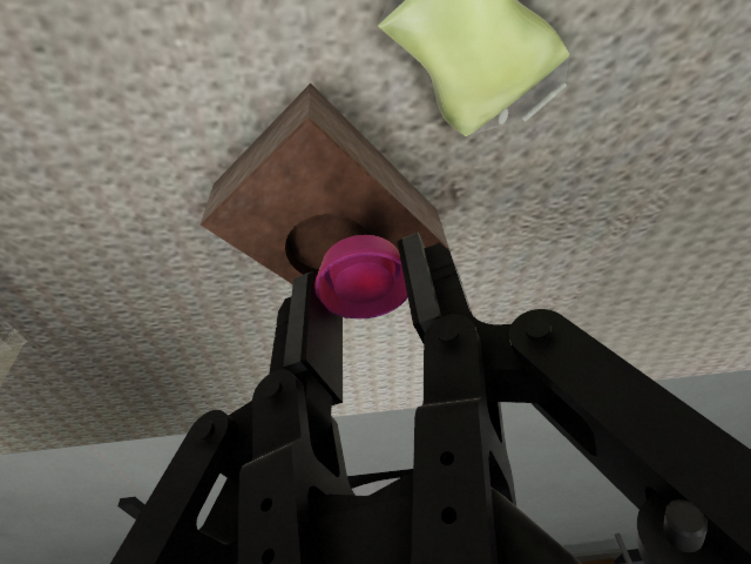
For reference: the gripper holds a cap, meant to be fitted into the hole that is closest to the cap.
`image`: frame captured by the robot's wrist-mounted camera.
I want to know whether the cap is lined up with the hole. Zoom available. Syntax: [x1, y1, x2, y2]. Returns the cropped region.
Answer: [210, 100, 500, 390]
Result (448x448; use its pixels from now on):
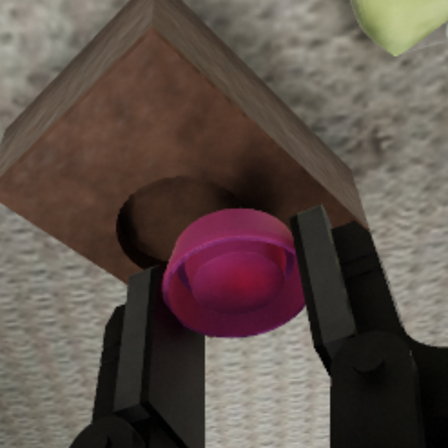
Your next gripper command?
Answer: Swing the cap's tail end 3 degrees toward the camera, pivoting on its leading end. Shift the cap 11.1 mm left and 13.9 mm away from the camera. Then guide it straight in.
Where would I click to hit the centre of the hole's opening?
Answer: [183, 231]
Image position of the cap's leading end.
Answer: [234, 253]
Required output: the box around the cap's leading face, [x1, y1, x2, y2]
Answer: [172, 206, 296, 294]
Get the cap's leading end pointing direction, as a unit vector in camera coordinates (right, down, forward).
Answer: [-0.11, -0.73, 0.67]
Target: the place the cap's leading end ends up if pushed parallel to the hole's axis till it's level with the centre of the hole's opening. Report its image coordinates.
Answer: [228, 183]
